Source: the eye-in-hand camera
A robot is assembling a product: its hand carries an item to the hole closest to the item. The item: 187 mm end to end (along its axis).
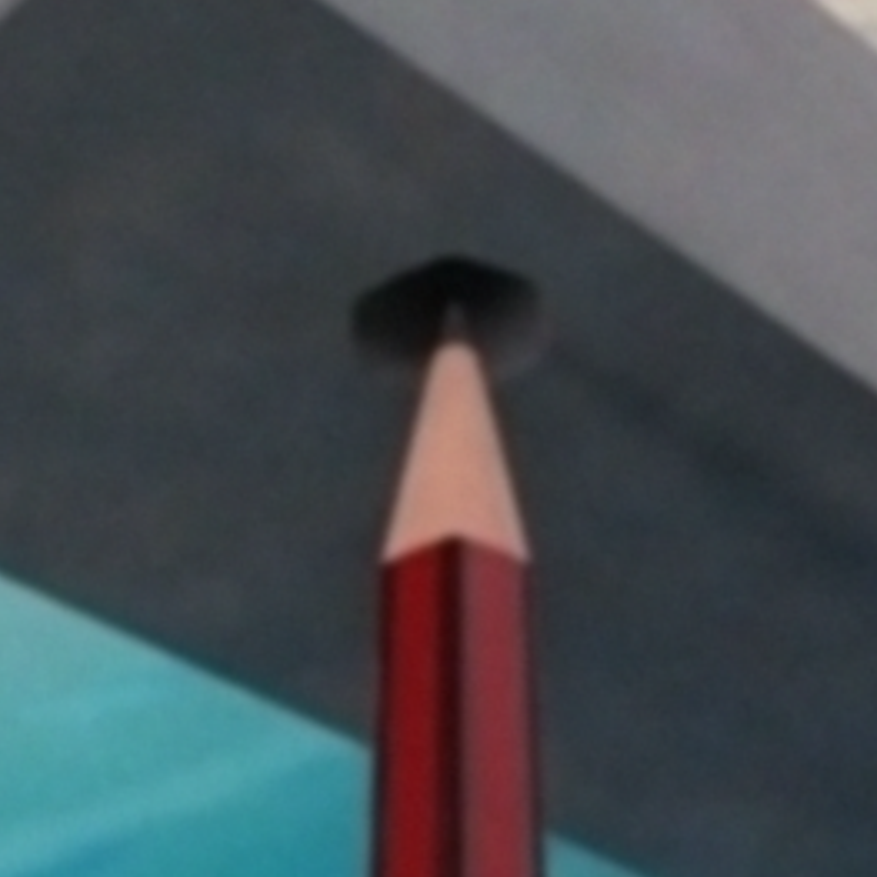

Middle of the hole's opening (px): [449, 330]
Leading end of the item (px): [455, 305]
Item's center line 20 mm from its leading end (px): [456, 611]
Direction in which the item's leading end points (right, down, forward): [0.00, -0.53, 0.85]
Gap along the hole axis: 2.1 mm
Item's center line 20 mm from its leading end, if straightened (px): [490, 643]
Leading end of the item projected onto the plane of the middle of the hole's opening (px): [452, 276]
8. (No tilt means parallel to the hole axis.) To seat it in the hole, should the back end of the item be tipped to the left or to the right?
right
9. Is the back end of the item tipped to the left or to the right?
left
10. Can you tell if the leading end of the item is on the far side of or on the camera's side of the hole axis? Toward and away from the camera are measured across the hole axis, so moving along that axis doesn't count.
Camera's side
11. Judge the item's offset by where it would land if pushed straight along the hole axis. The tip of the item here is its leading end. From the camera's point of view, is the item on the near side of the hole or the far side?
The near side.
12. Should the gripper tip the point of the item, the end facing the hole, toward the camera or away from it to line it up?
Toward the camera
